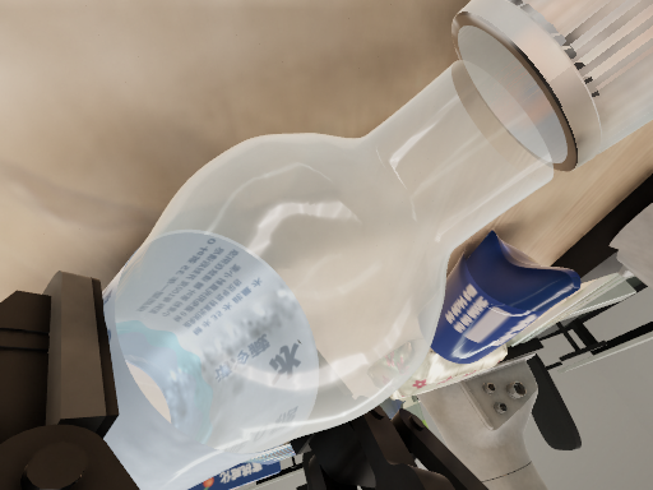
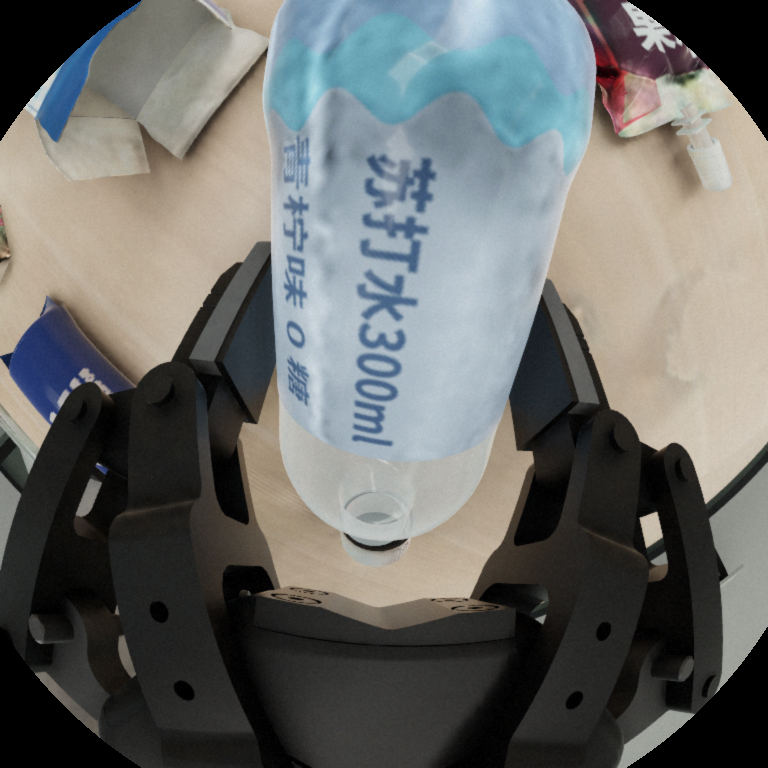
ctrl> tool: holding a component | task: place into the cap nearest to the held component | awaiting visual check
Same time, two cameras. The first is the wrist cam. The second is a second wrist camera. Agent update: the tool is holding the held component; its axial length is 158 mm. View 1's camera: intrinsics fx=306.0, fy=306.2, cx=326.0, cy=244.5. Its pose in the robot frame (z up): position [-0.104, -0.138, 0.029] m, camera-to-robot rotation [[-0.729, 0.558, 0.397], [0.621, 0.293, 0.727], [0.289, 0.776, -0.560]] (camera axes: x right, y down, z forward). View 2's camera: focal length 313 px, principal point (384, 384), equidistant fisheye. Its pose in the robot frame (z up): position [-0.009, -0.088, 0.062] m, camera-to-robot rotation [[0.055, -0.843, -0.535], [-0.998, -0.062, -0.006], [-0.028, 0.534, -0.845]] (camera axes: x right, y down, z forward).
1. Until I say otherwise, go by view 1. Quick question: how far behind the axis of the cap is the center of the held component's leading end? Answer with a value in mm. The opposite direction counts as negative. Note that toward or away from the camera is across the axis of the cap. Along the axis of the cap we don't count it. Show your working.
View 1: leading end at (498, 124), cap at (508, 98)
View 2: leading end at (373, 517), cap at (377, 518)
Let g be the gap along the axis, d the offset away from view 1's camera, and s the offset downward in view 1
s ≈ 2.4 mm
In view 1 it looks 3.2 mm out along the axis: 0.97 g + 0.24 d = 3.2
In view 2 it looks -1.5 mm across the axis (right is positive): -0.81 d - 0.59 s = -1.5
Solving: g = 3.3 mm, d = 0.1 mm
Answer: +0.1
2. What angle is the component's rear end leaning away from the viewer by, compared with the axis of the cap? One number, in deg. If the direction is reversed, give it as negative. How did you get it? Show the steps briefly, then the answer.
If it were straight, the component would be seen about 79° from end-on
It's seen about 75° from end-on
Its rear end leans 79 - 75 = 4° toward the viewer, so its leading end points away from the viewer
Answer: -4
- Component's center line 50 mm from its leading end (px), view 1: (294, 281)
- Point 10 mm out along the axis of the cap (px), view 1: (455, 140)
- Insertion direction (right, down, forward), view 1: [0.73, -0.56, -0.39]
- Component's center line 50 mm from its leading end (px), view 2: (385, 428)
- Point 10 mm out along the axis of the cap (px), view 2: (378, 504)
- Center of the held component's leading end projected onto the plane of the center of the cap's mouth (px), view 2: (373, 521)
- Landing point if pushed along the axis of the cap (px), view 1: (516, 109)
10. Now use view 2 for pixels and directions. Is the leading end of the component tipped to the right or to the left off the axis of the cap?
Left
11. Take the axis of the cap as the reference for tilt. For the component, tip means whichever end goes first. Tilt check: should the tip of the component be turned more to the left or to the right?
right
